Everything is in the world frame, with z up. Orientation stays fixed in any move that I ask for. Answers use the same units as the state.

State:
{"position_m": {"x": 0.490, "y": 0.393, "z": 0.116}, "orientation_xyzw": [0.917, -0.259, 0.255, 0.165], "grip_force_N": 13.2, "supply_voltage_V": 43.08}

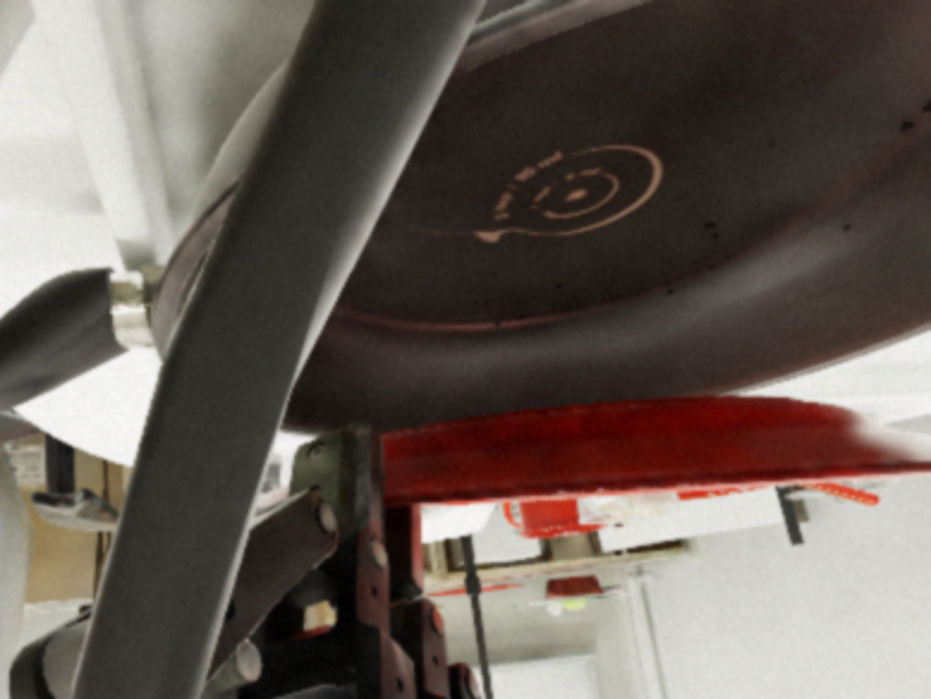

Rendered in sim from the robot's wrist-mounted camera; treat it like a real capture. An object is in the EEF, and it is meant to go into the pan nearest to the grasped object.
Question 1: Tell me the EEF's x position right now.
0.490 m
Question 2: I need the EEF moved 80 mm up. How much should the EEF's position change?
{"x": 0.000, "y": 0.000, "z": 0.080}
